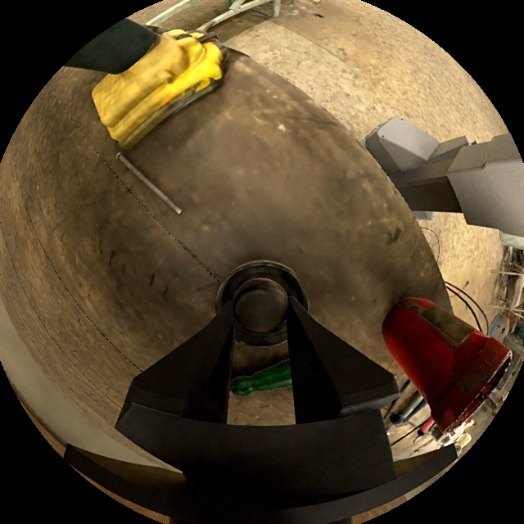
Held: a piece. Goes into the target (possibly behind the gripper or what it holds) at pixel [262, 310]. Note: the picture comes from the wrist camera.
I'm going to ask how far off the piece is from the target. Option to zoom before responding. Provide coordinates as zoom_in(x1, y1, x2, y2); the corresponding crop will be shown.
zoom_in(120, 140, 340, 360)
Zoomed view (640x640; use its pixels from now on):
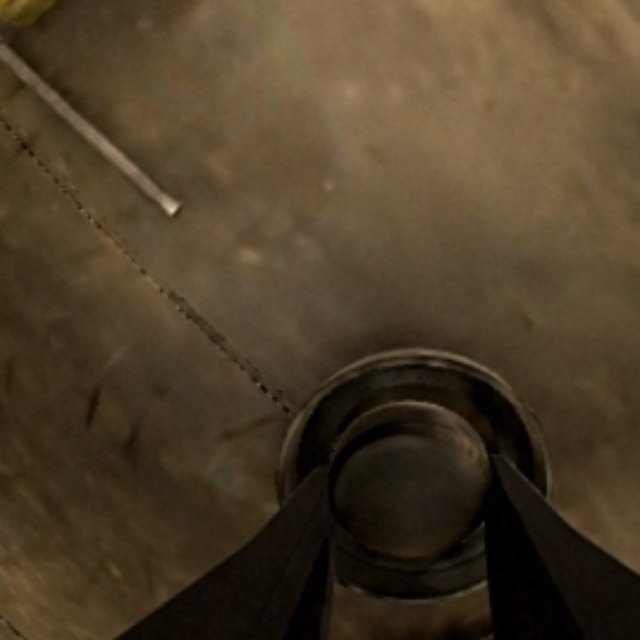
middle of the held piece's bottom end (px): (410, 469)
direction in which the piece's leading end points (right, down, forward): [0.00, -0.37, 0.93]

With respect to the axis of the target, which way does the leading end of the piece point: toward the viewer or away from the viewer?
toward

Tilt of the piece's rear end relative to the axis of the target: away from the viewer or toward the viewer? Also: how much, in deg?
9° away

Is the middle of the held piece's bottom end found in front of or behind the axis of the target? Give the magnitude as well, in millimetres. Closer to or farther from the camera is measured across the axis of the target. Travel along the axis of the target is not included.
9.3 mm in front

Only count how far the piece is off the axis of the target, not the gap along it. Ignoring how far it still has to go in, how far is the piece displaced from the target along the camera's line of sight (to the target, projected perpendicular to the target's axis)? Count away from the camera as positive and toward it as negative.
-9.3 mm
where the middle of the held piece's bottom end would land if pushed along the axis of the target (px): (410, 455)
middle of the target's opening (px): (415, 494)
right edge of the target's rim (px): (546, 492)
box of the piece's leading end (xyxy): [333, 400, 487, 529]

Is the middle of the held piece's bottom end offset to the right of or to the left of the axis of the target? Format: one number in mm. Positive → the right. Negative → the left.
-1.1
